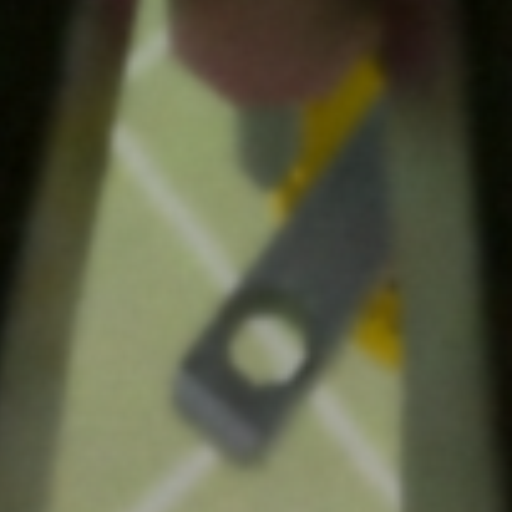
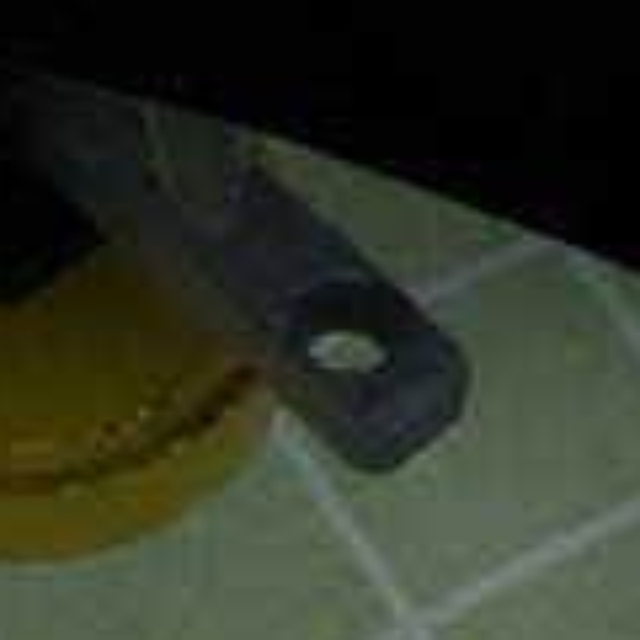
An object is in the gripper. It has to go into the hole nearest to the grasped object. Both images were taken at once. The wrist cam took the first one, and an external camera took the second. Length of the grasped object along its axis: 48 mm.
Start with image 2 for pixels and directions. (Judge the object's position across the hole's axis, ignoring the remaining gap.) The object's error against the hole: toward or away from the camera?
Away
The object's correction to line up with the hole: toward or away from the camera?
Toward
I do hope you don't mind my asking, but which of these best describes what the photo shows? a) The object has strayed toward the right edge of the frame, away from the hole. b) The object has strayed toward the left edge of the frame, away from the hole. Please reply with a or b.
b
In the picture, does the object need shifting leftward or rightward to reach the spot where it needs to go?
It needs shifting rightward.
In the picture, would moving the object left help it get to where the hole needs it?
No
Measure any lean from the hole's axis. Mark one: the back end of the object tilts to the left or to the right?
left
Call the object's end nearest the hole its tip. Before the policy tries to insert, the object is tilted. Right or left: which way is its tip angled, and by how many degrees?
Right, 7 degrees
